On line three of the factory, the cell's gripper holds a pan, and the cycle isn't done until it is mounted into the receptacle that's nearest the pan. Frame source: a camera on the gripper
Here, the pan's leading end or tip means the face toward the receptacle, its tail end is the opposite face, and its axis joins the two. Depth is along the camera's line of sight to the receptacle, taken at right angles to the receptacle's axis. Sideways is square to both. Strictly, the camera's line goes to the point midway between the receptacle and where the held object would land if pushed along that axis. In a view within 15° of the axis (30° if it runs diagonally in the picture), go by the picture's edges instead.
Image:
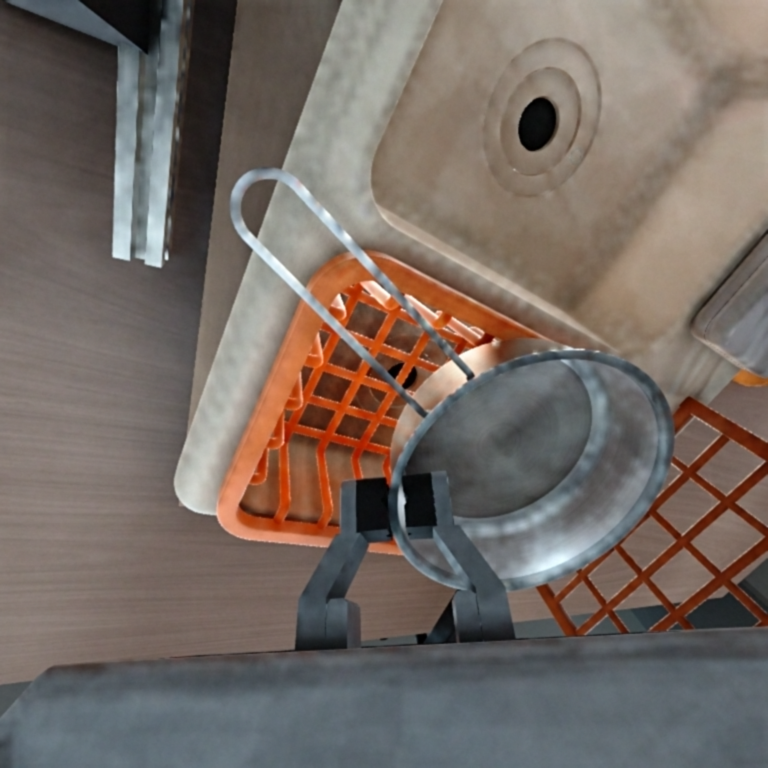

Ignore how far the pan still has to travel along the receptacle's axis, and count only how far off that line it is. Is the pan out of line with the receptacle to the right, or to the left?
right
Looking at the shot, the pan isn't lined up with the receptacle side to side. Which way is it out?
Right
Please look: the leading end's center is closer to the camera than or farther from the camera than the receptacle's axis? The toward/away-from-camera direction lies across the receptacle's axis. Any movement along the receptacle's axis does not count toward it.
closer
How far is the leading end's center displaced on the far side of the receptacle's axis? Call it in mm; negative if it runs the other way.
-2.3
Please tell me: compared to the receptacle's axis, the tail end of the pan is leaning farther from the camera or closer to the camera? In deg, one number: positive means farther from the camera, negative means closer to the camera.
-9
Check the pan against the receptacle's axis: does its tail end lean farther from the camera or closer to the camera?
closer
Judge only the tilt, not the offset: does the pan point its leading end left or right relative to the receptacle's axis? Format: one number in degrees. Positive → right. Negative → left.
2
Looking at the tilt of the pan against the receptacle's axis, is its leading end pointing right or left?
right
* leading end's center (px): (498, 442)
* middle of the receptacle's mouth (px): (447, 459)
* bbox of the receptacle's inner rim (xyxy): [227, 265, 635, 557]
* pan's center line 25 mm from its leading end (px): (529, 482)
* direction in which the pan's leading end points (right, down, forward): [-0.15, -0.42, 0.90]
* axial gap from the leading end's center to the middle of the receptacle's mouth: 8.7 mm
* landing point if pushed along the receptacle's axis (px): (488, 428)
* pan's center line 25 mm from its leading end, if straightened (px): (535, 488)
